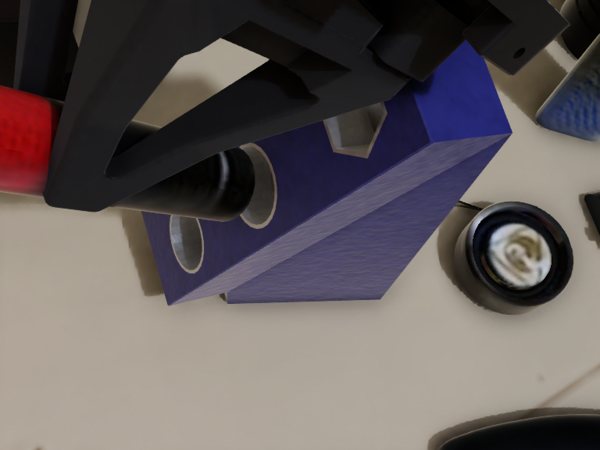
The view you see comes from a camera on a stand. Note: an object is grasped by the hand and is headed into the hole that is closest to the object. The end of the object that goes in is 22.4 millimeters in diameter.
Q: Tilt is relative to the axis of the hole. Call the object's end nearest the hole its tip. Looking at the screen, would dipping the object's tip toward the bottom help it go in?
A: No
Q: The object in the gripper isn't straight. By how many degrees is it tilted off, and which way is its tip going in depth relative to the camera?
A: 18°, tip away from the camera
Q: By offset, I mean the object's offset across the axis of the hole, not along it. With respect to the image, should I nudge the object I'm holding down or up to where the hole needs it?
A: down
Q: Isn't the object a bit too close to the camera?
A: Yes
